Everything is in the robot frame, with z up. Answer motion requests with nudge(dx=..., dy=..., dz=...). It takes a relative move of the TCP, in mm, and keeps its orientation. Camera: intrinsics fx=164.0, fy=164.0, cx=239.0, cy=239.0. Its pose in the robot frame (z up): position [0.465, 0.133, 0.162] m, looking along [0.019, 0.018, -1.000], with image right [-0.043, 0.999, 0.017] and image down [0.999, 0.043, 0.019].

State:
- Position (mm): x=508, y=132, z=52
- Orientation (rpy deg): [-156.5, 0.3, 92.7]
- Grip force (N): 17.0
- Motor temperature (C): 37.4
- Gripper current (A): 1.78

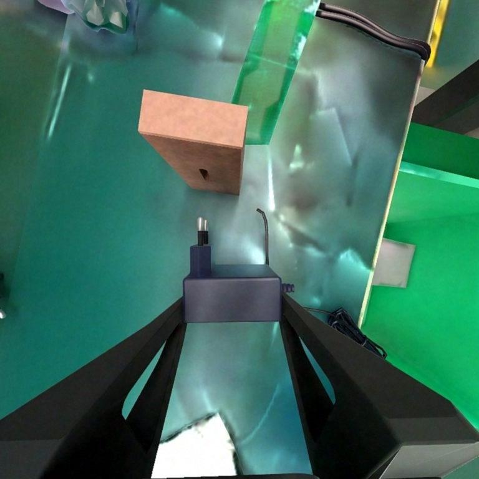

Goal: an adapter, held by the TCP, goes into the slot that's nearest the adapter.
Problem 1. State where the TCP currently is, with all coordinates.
x=508, y=132, z=52

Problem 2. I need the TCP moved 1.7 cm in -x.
nudge(dx=-17, dy=0, dz=0)
